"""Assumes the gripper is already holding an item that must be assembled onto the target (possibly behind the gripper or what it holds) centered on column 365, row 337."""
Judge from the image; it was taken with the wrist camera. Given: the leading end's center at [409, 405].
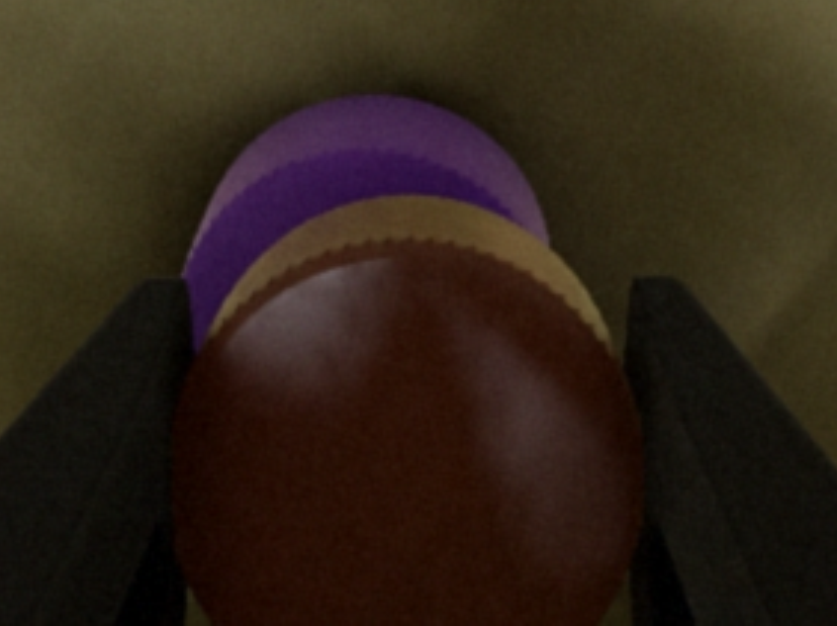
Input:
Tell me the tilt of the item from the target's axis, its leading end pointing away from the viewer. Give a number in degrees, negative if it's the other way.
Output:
10.1
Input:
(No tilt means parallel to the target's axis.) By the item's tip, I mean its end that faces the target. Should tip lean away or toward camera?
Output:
toward
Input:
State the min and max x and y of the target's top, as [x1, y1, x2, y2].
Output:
[173, 152, 557, 515]
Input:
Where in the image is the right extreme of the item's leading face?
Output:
[620, 424]
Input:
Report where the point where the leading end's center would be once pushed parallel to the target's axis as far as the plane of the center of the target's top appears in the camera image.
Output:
[415, 300]
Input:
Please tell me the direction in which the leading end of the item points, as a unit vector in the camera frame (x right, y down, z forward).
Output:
[-0.01, 0.01, 1.00]
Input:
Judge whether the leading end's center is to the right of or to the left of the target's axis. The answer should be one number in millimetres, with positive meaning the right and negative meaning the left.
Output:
4
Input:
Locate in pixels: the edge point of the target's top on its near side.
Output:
[382, 152]
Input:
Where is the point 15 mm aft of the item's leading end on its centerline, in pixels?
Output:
[405, 474]
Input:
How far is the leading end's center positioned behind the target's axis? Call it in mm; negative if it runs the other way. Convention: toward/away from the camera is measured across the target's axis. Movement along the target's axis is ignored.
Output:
-4
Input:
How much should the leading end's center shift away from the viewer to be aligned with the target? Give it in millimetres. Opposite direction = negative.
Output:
4
